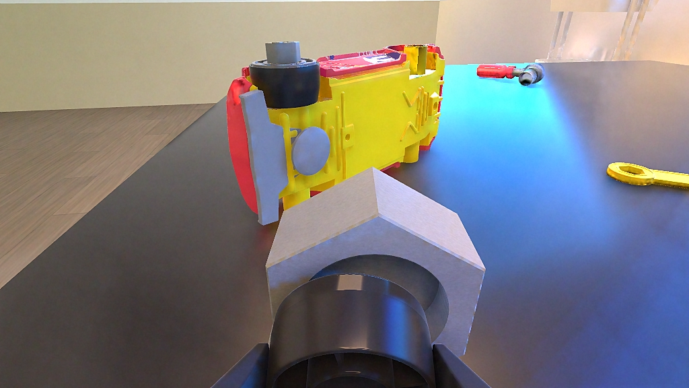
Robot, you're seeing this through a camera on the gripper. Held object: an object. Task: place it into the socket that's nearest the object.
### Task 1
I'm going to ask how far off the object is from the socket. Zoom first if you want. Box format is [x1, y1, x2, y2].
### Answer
[220, 48, 560, 388]
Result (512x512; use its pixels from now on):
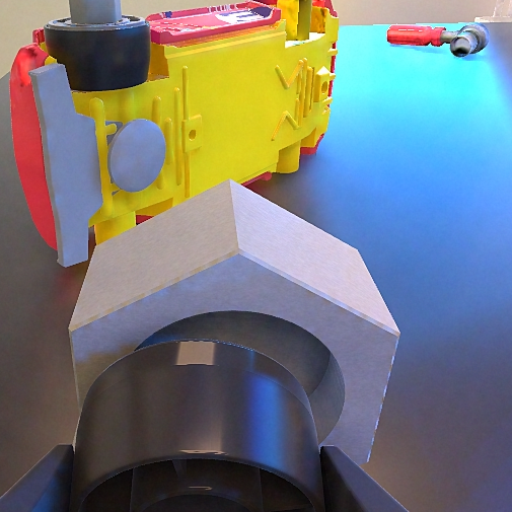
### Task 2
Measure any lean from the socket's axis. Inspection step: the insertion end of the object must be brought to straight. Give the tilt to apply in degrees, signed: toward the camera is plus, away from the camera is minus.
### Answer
-4°
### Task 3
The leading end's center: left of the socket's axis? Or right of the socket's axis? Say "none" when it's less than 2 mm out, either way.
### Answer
Left
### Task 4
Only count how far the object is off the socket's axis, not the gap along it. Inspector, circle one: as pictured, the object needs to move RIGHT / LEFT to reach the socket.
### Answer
Right
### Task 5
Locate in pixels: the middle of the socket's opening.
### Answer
(229, 401)
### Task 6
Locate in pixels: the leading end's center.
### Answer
(196, 418)
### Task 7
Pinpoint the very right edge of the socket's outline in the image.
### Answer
(344, 399)
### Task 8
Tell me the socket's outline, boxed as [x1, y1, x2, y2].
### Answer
[116, 310, 344, 476]
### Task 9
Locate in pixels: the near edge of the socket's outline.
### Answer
(228, 310)
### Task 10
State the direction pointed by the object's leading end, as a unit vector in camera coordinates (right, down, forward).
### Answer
[0.01, -0.53, 0.85]
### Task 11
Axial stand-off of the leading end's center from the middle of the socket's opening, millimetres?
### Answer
4.2 mm
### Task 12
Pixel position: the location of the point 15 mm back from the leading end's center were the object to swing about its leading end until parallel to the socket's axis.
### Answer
(196, 483)
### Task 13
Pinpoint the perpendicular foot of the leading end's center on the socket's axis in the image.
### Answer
(230, 417)
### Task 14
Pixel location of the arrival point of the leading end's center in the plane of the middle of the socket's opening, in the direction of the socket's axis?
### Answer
(196, 402)
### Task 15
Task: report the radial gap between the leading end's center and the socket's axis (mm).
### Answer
7.2 mm
